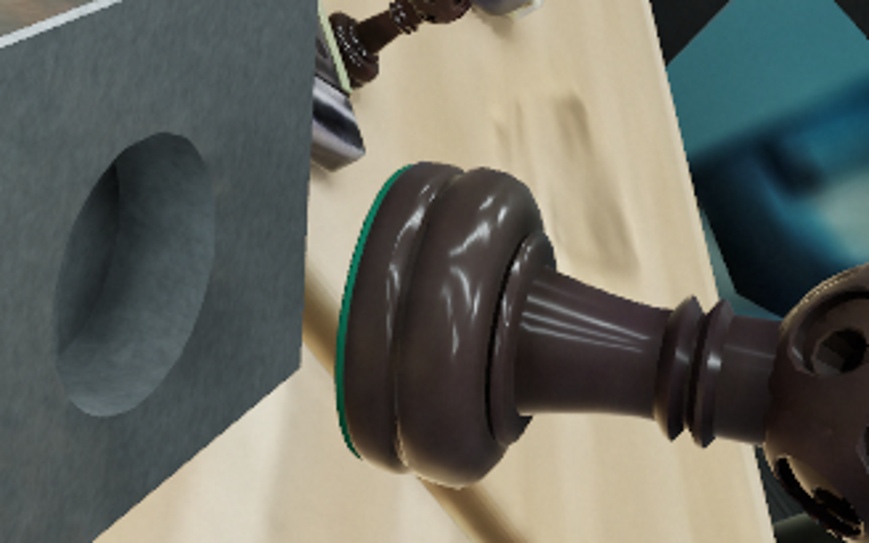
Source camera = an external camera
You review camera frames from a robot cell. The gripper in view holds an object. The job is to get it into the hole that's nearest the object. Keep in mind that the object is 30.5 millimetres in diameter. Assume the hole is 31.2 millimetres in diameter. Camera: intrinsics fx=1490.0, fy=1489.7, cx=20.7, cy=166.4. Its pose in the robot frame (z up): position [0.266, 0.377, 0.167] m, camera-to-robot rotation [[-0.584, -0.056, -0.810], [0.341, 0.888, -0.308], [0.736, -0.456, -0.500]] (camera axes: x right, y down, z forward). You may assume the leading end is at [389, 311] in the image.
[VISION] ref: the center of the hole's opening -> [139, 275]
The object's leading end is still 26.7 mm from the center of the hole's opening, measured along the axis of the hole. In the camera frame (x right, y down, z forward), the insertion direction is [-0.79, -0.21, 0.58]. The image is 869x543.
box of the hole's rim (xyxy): [52, 131, 215, 416]
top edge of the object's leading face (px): [417, 160]
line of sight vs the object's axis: 73°
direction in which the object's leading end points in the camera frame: [-0.84, -0.13, 0.53]
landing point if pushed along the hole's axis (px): [160, 246]

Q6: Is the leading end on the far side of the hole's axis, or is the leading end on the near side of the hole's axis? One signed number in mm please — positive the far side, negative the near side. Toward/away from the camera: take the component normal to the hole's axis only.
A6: +2.6

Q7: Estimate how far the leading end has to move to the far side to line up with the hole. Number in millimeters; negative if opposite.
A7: -2.6

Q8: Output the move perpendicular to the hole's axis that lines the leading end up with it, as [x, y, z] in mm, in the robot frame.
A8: [3.1, 2.5, -2.0]

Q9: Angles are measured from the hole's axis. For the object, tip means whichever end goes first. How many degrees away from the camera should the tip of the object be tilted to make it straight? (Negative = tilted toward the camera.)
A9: 3°

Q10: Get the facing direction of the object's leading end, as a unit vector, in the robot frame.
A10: [0.07, -0.56, -0.82]

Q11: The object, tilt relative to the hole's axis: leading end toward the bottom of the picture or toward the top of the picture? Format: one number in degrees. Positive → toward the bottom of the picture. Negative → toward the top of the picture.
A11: +5

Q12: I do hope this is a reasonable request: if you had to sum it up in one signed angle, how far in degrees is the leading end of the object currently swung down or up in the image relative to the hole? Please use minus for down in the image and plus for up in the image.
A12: -5°

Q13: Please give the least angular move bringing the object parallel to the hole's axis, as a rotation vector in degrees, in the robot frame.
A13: [-5, 3, -3]

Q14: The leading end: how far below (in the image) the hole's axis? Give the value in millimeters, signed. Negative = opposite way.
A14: -3.6
